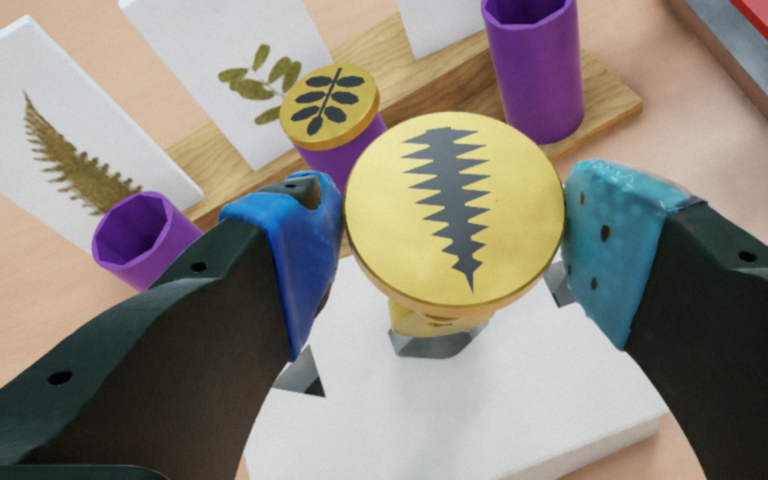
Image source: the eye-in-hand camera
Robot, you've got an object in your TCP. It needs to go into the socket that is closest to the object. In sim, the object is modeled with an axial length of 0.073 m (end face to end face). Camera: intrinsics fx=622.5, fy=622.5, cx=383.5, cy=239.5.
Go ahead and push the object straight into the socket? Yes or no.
Yes. It's lined up and straight, so push it straight in.
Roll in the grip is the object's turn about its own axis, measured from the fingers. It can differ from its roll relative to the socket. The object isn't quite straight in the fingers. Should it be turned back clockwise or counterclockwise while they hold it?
It should be turned back clockwise, 7.7 degrees.
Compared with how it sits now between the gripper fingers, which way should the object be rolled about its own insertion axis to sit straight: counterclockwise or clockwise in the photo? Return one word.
clockwise
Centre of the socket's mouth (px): (438, 327)
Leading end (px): (439, 322)
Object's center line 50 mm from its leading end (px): (447, 252)
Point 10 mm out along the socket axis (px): (440, 316)
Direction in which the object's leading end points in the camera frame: [0.05, 0.42, 0.91]
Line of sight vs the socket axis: 17.3 degrees
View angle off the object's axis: 17.4 degrees
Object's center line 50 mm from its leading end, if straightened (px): (451, 252)
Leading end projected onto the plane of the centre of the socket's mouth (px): (438, 327)
